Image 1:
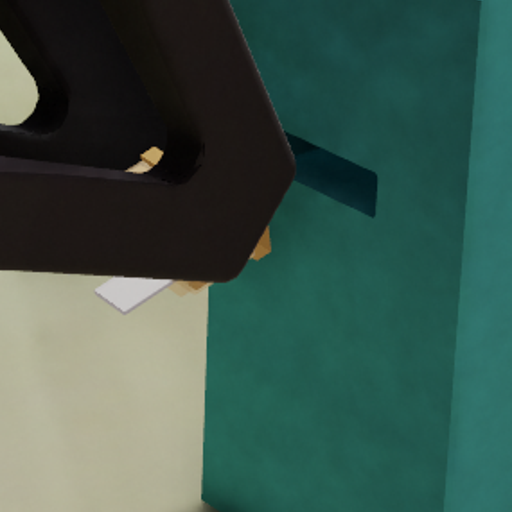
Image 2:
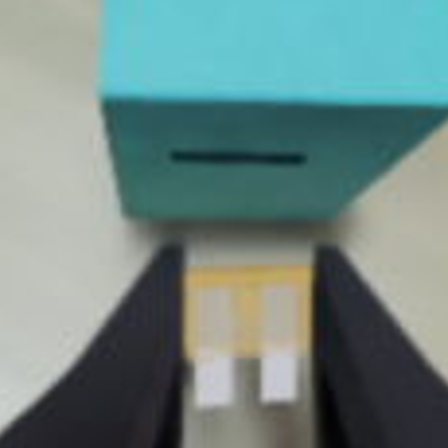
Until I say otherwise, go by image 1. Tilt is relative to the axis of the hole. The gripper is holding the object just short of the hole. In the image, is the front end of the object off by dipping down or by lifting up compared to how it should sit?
up

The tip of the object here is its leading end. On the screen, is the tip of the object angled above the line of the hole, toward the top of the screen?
Yes

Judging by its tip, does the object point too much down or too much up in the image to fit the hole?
up

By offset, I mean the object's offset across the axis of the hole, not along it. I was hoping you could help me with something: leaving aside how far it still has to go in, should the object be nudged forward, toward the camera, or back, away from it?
back

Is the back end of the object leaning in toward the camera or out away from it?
away

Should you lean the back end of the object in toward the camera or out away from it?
toward

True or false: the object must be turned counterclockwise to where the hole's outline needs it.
True
